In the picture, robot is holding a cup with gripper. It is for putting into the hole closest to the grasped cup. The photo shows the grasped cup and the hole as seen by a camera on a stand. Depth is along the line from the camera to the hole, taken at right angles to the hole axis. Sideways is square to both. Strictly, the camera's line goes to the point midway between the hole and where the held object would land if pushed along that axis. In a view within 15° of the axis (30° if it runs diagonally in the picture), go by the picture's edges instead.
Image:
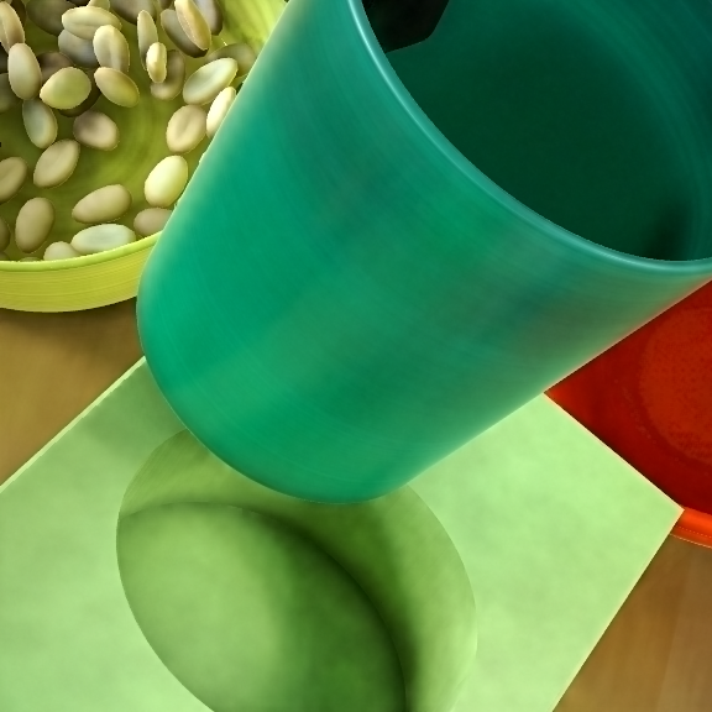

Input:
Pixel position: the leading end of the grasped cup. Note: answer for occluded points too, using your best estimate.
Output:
[287, 358]
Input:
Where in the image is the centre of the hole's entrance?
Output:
[303, 578]
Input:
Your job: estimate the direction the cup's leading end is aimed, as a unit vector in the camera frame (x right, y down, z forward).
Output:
[-0.54, 0.53, 0.66]
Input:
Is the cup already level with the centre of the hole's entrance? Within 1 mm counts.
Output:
no
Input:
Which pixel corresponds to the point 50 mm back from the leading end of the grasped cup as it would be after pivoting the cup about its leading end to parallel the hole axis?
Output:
[427, 160]
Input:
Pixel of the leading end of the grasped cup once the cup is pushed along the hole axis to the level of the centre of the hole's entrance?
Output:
[258, 400]
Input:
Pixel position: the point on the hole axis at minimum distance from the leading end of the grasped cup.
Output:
[335, 538]
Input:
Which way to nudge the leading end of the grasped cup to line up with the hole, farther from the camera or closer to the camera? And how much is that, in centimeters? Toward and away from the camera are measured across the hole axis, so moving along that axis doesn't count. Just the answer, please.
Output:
closer, 2.56 cm
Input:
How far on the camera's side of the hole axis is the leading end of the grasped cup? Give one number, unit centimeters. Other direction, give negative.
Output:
-2.56
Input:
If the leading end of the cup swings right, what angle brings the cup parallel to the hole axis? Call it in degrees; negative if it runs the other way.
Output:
5
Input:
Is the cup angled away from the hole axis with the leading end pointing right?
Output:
no
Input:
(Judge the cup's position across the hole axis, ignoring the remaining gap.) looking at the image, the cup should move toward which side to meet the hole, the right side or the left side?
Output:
the right side
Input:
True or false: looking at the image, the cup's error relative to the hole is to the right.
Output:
False
